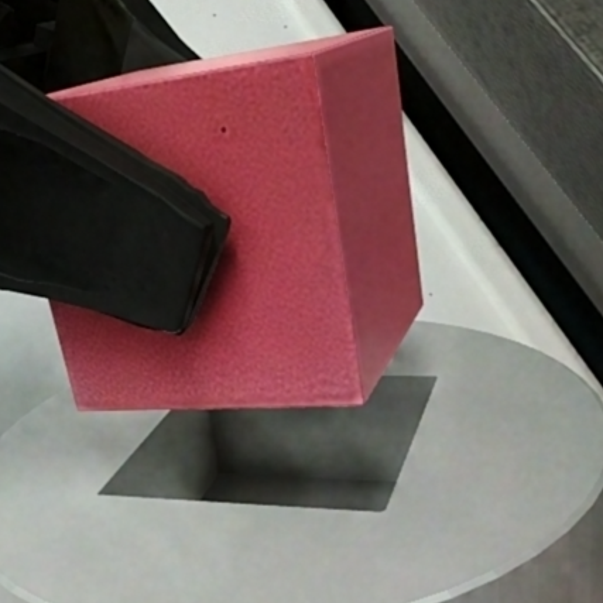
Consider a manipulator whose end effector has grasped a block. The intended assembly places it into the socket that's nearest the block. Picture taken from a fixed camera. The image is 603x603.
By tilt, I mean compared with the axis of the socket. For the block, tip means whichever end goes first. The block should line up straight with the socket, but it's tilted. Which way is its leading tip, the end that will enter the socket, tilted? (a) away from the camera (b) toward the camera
b
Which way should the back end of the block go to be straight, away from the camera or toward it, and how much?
Toward the camera, 4 degrees.
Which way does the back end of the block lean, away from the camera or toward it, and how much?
Away from the camera, 4 degrees.
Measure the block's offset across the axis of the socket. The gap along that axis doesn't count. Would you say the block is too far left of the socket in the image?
Yes
